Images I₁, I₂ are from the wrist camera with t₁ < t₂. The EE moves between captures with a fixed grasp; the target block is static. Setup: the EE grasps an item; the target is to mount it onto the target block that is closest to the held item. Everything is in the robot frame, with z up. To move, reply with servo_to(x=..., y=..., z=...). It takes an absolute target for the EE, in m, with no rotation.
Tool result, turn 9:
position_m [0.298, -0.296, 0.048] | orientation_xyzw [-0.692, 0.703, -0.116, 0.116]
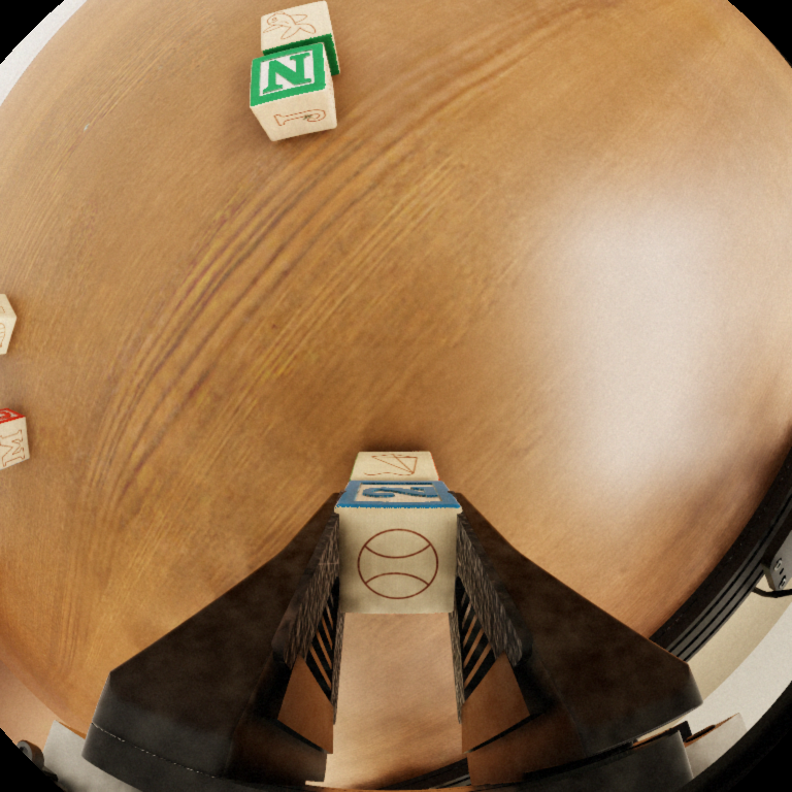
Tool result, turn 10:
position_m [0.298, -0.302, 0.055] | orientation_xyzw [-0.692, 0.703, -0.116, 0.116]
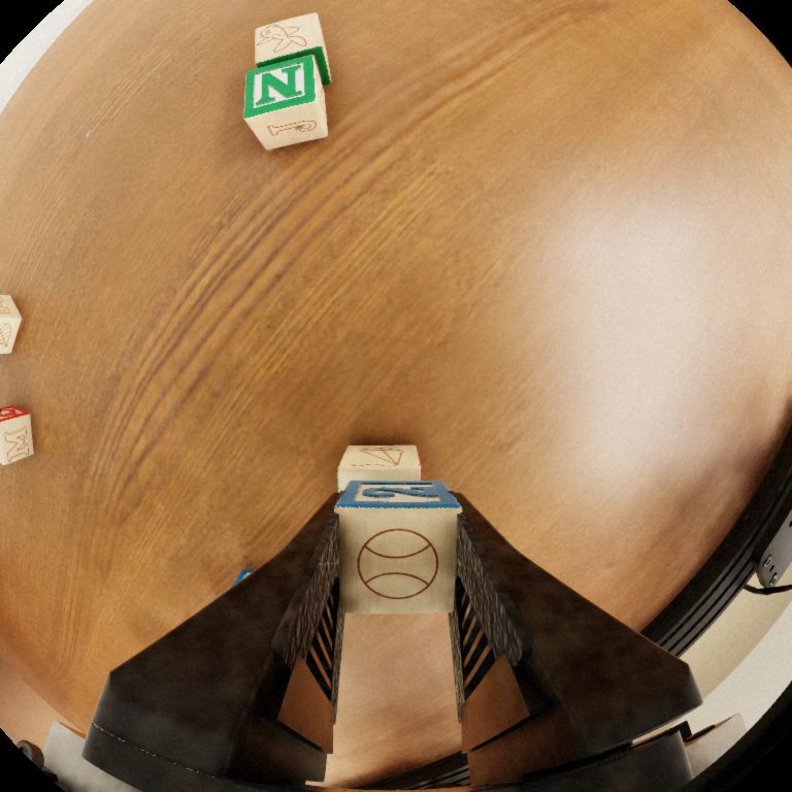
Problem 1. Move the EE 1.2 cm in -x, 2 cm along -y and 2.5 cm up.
servo_to(x=0.286, y=-0.322, z=0.080)
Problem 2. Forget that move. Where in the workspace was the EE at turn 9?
[0.298, -0.296, 0.048]
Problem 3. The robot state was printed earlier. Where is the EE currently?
[0.298, -0.302, 0.055]
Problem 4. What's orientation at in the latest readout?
[-0.692, 0.703, -0.116, 0.116]
